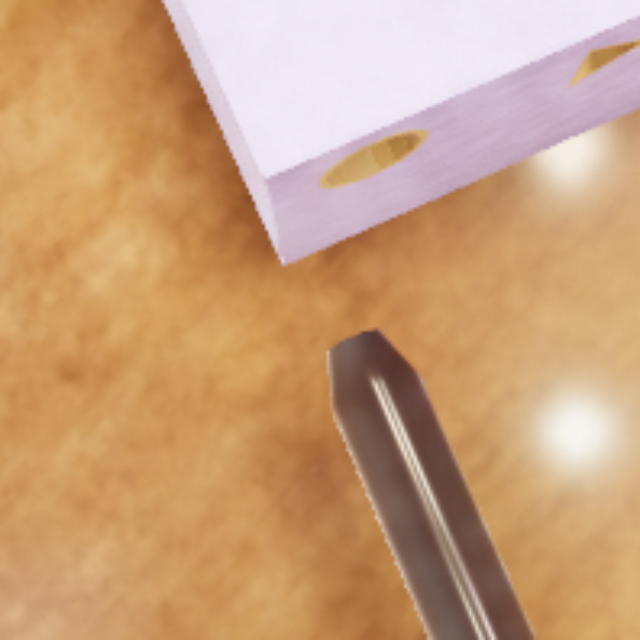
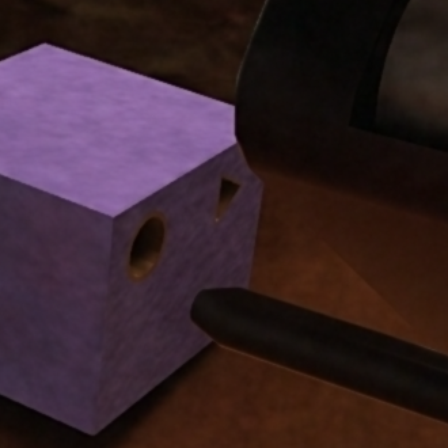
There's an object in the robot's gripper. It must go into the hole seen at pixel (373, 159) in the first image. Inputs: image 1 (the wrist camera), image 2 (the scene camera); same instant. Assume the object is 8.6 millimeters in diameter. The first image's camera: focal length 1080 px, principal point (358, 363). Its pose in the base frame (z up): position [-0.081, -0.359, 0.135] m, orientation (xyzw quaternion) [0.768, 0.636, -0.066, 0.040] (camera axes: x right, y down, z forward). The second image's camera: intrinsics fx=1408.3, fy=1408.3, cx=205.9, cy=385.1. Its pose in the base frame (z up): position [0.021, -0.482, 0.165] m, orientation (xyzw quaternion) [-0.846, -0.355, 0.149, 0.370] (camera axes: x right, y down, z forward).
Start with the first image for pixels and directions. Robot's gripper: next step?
Tilt the object's tail end 4.2° further from the camera, pivoting on its leading end. Shift the object 9 mm to the right. Then guide it straight in.
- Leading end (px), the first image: (352, 341)
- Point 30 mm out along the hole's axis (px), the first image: (510, 455)
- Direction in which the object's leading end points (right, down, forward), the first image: [-0.40, -0.90, 0.16]
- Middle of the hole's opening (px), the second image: (147, 246)
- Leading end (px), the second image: (200, 306)
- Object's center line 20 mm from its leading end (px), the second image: (325, 348)
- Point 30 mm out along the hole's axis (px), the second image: (324, 315)
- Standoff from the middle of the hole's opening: 15 mm
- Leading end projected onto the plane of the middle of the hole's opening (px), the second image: (114, 272)
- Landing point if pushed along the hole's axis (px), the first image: (288, 199)
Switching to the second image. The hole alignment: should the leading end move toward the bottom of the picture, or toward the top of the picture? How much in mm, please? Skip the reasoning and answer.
5 mm up
